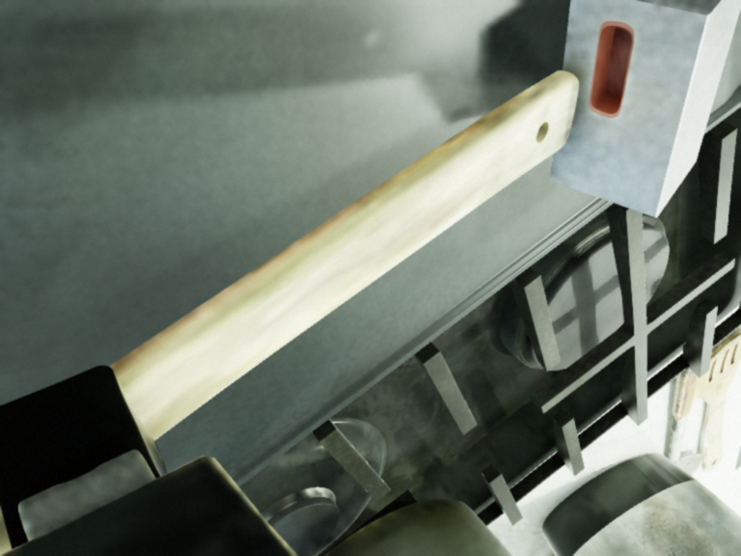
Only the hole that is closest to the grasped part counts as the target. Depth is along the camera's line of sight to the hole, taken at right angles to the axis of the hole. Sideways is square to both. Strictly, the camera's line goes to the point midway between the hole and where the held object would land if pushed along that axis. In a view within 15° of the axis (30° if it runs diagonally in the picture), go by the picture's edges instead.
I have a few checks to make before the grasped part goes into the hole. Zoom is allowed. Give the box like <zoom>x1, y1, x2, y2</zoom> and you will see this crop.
<zoom>300, 0, 710, 410</zoom>
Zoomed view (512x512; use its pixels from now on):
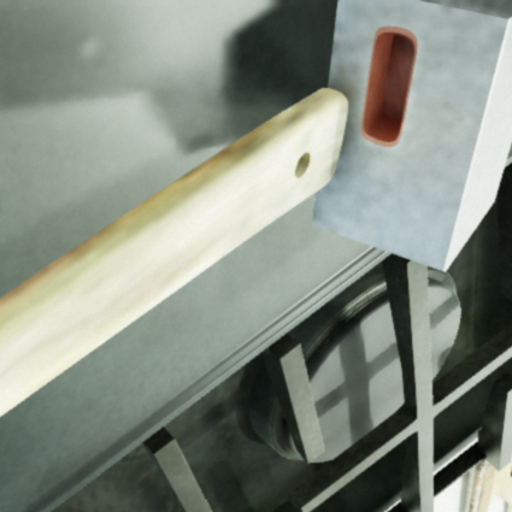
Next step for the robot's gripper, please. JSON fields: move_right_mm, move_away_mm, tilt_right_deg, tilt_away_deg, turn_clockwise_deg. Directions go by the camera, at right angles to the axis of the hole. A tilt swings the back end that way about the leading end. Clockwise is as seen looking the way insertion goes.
{"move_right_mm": 2.7, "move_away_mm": -17.7, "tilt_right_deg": 6, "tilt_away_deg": 5, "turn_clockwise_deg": -1}
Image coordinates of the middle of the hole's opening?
(387, 89)
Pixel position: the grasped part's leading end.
(332, 131)
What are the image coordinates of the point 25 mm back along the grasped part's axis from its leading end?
(280, 169)
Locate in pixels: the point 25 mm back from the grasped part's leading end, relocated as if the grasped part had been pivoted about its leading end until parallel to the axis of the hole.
(283, 183)
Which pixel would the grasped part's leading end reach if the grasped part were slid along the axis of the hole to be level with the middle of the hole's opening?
(336, 127)
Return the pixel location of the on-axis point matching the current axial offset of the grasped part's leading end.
(384, 93)
